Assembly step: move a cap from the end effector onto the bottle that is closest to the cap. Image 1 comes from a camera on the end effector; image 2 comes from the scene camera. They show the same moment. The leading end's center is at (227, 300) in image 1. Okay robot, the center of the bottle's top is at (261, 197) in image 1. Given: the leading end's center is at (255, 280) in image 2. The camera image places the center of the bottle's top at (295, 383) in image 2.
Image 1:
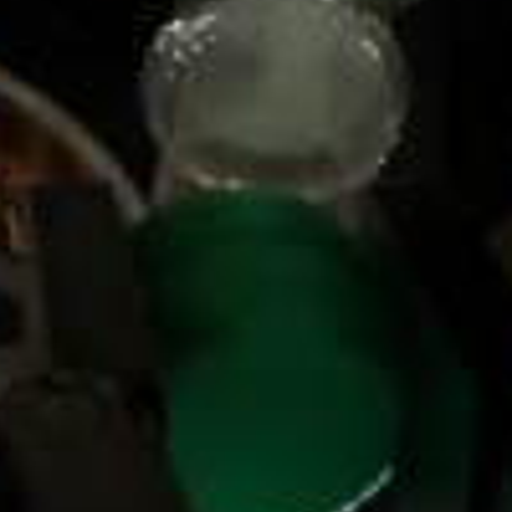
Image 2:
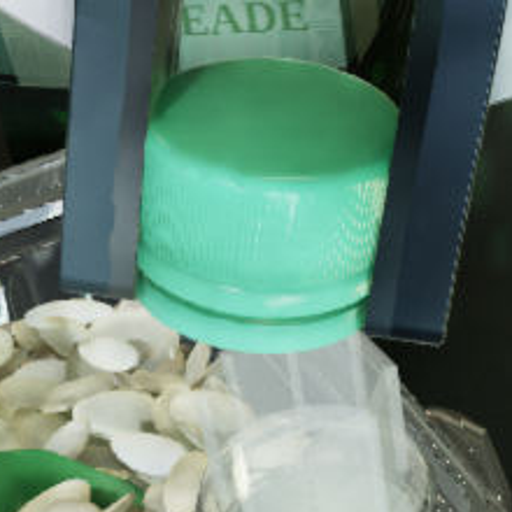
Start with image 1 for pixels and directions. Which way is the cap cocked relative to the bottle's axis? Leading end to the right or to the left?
left

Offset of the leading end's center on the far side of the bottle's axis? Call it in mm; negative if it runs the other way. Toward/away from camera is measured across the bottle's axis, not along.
+1

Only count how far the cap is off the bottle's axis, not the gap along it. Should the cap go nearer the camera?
Yes

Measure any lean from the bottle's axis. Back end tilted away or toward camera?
toward

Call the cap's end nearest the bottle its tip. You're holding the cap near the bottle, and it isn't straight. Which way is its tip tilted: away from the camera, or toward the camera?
away
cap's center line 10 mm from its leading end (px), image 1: (245, 372)
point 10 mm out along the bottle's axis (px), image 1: (253, 265)
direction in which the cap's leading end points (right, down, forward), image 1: [-0.03, -0.56, 0.83]
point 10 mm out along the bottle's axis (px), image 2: (282, 306)
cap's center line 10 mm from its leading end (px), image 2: (265, 192)
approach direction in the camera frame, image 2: [0.21, 0.73, 0.65]
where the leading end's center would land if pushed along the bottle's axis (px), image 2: (275, 389)
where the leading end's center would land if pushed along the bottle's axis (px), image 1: (239, 202)
